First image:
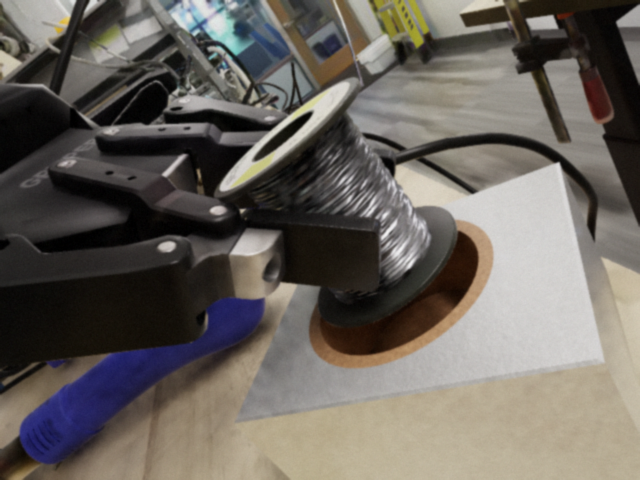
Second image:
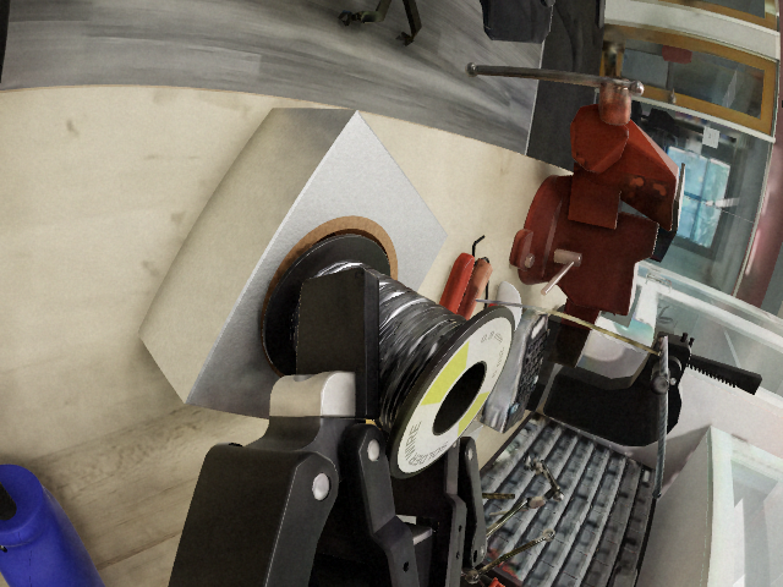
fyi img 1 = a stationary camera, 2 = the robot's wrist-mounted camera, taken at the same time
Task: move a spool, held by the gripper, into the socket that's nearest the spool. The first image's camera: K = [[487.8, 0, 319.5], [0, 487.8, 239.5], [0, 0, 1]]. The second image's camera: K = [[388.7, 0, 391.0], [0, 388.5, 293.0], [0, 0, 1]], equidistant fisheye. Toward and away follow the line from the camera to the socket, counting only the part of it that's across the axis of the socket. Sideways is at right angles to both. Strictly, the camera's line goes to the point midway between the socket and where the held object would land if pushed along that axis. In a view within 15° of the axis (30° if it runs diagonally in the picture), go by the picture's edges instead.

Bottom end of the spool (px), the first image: (384, 264)
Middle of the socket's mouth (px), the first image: (393, 285)
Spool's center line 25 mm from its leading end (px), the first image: (341, 210)
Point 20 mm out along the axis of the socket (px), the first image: (362, 240)
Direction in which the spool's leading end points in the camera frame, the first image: [0.61, 0.71, 0.35]
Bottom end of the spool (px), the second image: (331, 309)
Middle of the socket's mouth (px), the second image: (338, 306)
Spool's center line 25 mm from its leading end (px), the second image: (383, 346)
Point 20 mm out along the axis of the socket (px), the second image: (379, 328)
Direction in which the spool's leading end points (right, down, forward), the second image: [-0.72, -0.42, 0.55]
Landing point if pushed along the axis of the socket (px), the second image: (323, 305)
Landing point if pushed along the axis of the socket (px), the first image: (390, 273)
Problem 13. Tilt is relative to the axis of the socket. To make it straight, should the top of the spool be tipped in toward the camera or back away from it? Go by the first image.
It should be tipped 2 degrees in toward the camera.
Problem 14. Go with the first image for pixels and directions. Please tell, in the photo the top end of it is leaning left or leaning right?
left
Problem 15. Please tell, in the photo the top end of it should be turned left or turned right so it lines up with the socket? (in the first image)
right
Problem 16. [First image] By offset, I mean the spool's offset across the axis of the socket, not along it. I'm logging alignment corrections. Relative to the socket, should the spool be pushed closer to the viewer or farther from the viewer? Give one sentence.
It should be pushed closer to the viewer.
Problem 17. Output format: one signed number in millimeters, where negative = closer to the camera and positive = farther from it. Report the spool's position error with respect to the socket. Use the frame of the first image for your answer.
7.5
